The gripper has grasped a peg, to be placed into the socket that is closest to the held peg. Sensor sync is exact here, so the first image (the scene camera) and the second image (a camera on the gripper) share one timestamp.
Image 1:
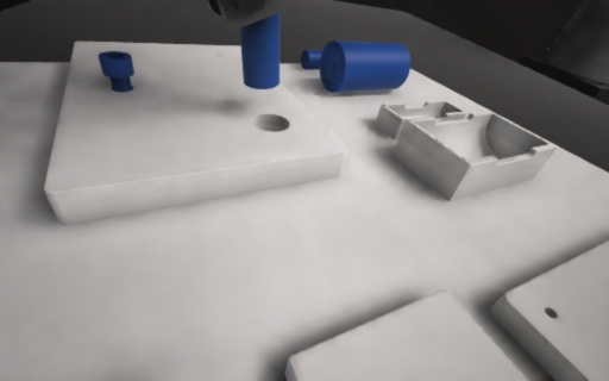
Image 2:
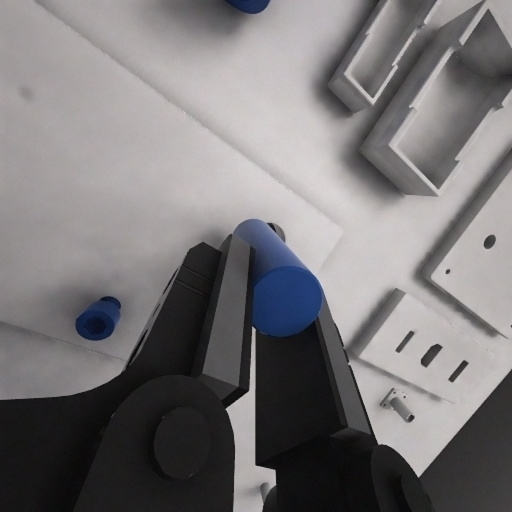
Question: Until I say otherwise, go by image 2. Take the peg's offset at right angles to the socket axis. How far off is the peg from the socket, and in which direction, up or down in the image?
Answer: 5 mm up
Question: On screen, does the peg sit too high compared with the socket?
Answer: Yes
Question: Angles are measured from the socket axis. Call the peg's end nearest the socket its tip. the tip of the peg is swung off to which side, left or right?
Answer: right
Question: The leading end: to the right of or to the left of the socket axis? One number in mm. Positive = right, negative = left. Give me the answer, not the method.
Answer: -10
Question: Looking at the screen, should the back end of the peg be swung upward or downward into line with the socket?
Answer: upward
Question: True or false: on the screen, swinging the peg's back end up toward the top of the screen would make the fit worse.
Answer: False
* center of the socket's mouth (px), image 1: [270, 122]
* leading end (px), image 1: [261, 83]
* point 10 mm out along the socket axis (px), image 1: [272, 101]
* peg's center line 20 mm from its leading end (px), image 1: [260, 34]
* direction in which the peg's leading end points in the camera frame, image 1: [-0.05, 0.79, 0.62]
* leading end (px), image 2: [252, 239]
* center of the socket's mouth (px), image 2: [267, 241]
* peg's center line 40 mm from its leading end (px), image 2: [275, 284]
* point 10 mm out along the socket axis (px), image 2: [273, 247]
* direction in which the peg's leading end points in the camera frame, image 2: [-0.14, -0.33, 0.93]
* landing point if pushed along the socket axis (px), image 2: [246, 232]
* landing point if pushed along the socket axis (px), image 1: [260, 111]
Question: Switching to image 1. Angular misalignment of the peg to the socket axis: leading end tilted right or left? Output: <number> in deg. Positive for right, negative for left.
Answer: 6
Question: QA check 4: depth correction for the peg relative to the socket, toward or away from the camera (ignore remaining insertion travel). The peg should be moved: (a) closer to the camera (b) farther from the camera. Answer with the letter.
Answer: a
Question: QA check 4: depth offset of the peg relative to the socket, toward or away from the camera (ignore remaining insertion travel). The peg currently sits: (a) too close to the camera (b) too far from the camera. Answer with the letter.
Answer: b
